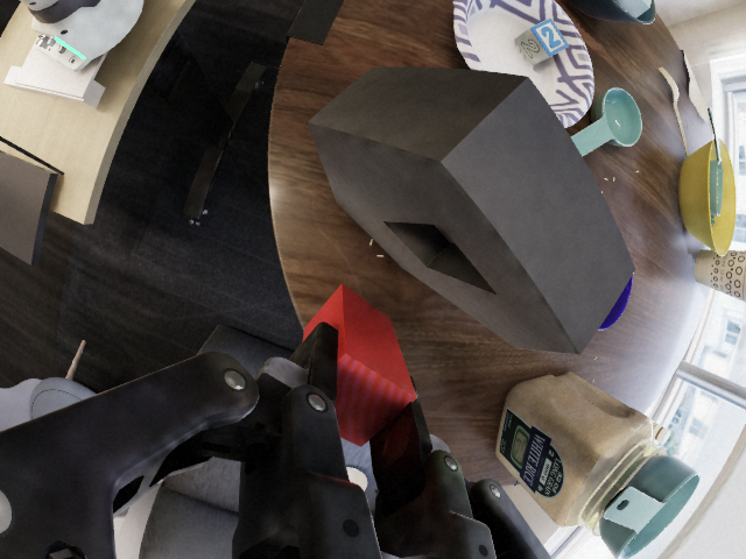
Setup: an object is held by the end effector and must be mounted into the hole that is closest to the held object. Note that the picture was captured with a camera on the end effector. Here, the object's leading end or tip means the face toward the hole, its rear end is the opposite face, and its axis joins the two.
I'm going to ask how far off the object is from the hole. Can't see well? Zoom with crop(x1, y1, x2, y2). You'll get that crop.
crop(260, 130, 580, 450)
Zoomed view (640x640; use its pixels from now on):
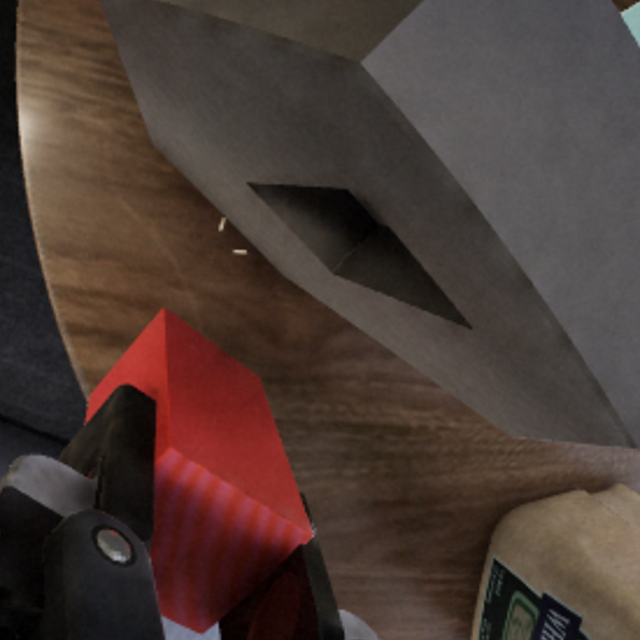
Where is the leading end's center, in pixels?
(227, 403)
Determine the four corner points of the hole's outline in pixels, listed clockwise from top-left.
(245, 182), (356, 189), (475, 331), (332, 274)
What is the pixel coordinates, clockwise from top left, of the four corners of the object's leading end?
(164, 305), (260, 377), (316, 537), (170, 446)
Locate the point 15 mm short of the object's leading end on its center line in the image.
(178, 456)
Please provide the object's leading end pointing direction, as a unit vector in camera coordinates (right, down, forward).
[0.64, -0.74, -0.19]
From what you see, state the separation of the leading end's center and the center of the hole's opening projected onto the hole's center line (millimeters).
38
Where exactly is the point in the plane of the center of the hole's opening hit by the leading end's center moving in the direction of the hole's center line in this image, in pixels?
(361, 258)
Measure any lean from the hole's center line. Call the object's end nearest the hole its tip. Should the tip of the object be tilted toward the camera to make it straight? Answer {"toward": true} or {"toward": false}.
{"toward": false}
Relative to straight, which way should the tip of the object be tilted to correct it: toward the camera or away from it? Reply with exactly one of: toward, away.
away
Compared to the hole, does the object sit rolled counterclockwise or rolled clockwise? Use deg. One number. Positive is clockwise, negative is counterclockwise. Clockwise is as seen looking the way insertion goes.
0
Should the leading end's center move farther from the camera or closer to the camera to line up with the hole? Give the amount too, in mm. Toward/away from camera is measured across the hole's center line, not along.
2 mm farther
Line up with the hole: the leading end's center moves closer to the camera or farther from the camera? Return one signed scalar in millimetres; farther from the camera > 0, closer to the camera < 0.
2
